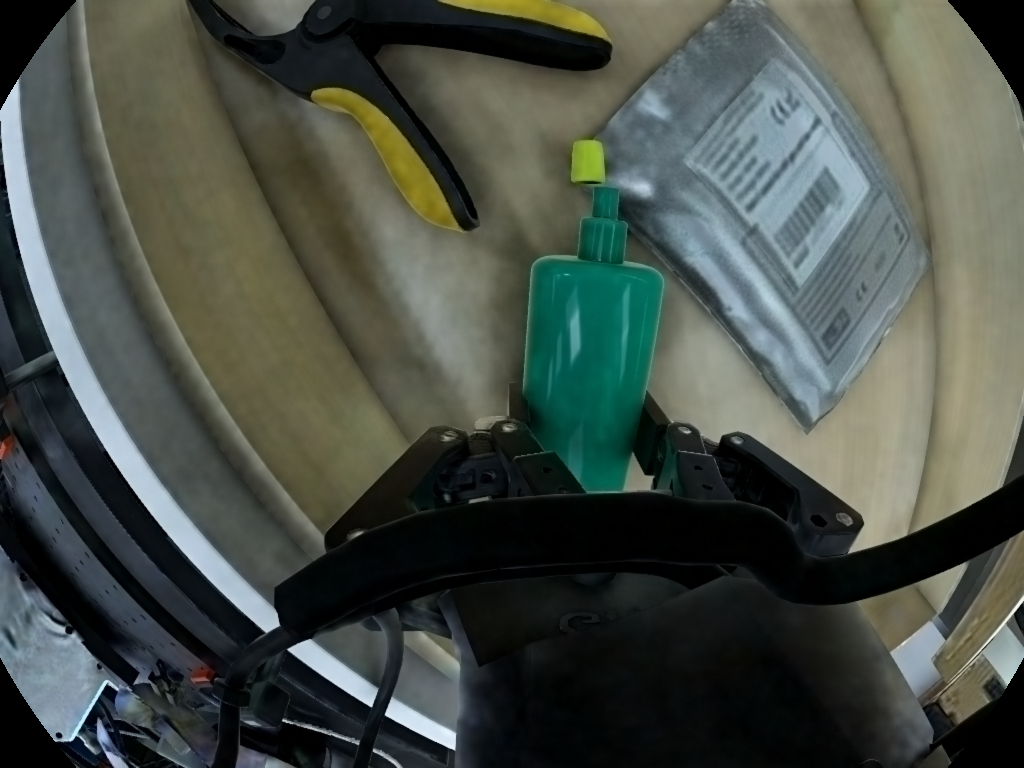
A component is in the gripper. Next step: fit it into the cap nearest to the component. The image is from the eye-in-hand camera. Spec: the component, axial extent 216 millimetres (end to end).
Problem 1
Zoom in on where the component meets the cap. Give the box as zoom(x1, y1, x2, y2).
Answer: zoom(560, 160, 670, 270)
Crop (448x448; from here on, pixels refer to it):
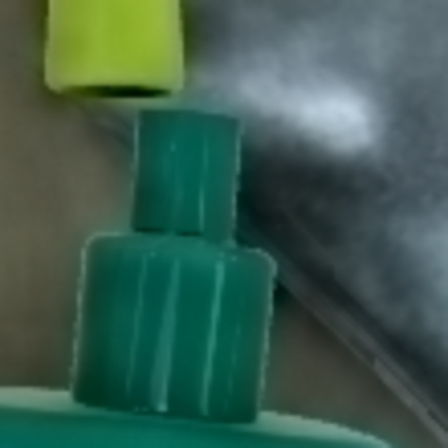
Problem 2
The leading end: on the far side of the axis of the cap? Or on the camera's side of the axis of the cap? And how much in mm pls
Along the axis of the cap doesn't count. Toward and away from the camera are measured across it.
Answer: Can't tell exactly from this view: somewhere between 14.0 mm to the camera's side and 0.0 mm. A closer look or another angle would help.
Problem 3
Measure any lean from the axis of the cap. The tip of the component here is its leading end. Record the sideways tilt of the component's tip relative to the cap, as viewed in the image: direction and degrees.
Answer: Right, 4°
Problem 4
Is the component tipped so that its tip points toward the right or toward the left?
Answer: Its tip points toward the right.
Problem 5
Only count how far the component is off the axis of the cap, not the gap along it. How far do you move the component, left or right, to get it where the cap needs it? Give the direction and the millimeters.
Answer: 6.3 mm left
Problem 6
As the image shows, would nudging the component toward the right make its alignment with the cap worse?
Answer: Yes
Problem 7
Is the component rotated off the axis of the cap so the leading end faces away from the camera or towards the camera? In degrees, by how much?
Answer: 0 degrees
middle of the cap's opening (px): [114, 91]
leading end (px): [189, 115]
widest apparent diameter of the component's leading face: 104 px
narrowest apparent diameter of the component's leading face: 9 px
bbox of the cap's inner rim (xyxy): [58, 85, 171, 97]
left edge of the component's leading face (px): [137, 110]
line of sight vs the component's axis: 85 degrees
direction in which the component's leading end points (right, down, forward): [0.05, -0.91, -0.40]
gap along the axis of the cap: 2.3 mm
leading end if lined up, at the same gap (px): [114, 117]
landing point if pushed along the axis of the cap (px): [189, 88]
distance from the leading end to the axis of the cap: 7.6 mm
